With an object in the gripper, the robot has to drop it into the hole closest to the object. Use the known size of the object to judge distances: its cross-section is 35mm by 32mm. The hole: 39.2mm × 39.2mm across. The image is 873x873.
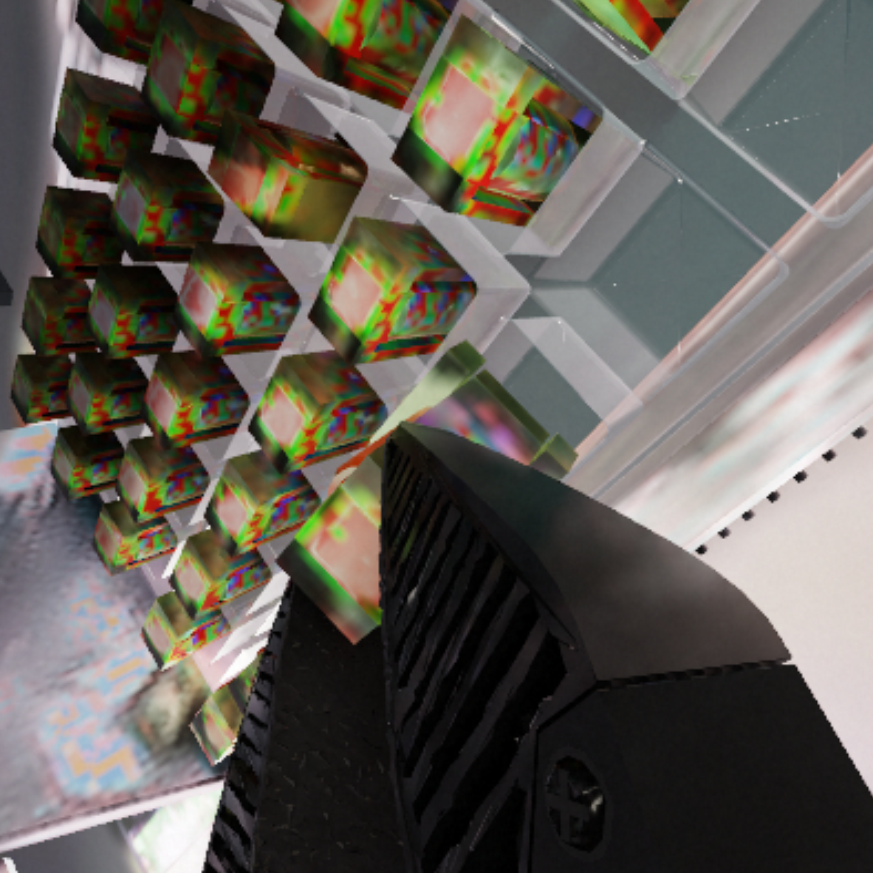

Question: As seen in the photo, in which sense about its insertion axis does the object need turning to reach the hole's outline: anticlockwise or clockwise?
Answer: anticlockwise
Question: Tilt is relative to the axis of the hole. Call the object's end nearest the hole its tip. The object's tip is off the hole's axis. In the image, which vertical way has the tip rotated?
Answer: Up
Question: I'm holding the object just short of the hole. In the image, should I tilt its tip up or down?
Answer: Down
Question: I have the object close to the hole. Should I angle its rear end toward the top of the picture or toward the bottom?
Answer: Top
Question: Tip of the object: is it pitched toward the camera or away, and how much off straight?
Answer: Away, 6°
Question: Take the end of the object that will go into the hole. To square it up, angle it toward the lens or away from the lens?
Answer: Toward the lens
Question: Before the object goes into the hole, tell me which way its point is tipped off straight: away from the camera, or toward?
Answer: Away
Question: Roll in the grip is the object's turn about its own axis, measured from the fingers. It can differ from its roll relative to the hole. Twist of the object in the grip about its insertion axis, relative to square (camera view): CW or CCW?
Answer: CW
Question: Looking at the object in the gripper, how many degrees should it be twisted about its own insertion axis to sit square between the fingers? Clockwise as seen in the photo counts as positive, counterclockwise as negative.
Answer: -5°
